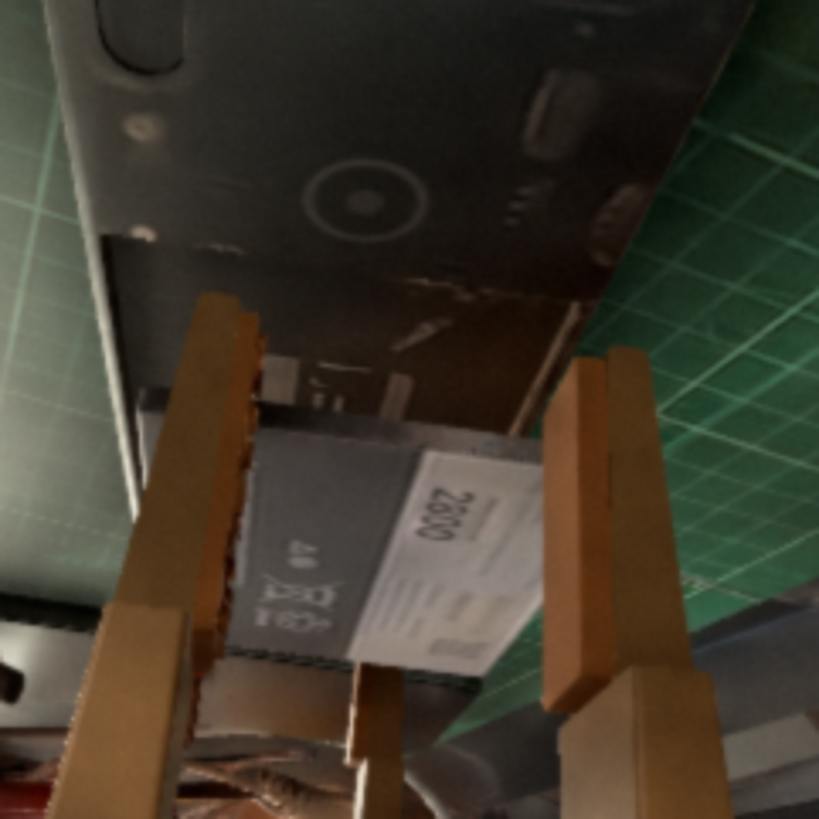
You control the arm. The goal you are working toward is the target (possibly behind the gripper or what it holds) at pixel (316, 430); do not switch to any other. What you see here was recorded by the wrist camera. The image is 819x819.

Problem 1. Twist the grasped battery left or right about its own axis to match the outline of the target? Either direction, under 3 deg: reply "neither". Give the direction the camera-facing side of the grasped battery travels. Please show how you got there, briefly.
Across its leading end, its midline runs from [152, 525] to [547, 579]
Matched to the target, that would run from [153, 527] to [548, 578]
So it's rolled about 1° right
So: neither
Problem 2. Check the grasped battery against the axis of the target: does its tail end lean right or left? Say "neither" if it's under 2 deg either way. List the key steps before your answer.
Leading end at [351, 552]
10 mm back along its center line: [345, 615]
If it were straight, that would be at [344, 615]
The difference has a component of 0.7 px right
At about 6.93 px/mm, that's 0.7 / 6.93 = 0.1 mm
Its tail end leans asin(0.1 / 10) = 1° that way, so its leading end points left
So: neither
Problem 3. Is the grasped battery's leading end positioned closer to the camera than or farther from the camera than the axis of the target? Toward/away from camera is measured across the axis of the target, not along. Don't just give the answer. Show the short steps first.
Leading end at [351, 552], target at [316, 430]
Gap along the axis ≈ 22.8 mm
Pushed straight in, it lands at [366, 421]
Its miss has a component of 14.3 px closer to the camera
Scale that way ≈ 3.29 px/mm
Offset = 14.3 / 3.29 = 4.3 mm
So: closer
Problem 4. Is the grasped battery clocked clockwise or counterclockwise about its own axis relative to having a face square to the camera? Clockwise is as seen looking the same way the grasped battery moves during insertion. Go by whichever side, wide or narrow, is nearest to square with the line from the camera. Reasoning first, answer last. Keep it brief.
Across its leading end, its midline runs from [152, 525] to [547, 579]
Square to the camera, that would run from [154, 533] to [551, 572]
So it's rolled about 5° clockwise
So: clockwise
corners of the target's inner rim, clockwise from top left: [96, 231], [585, 302], [457, 557], [141, 514]
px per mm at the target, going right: 6.2
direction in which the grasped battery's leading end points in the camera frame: [0.10, -0.90, 0.42]
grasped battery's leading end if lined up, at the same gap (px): [299, 558]
